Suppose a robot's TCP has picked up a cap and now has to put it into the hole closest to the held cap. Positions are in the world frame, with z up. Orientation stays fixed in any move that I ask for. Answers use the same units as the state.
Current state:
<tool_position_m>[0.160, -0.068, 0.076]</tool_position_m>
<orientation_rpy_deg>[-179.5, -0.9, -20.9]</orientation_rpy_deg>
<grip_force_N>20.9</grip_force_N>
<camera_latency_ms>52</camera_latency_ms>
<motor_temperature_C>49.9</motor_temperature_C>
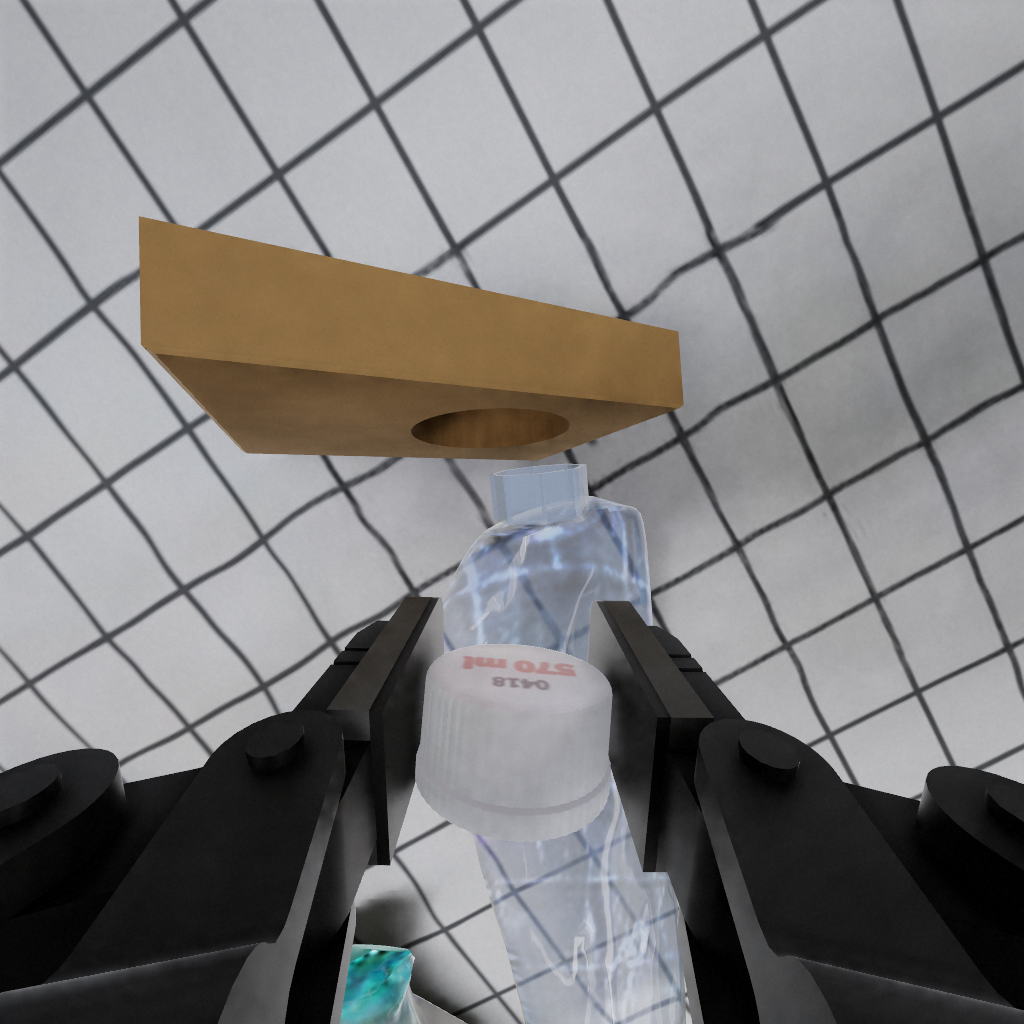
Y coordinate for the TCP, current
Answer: -0.068 m
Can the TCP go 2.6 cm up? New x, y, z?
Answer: [0.160, -0.068, 0.102]
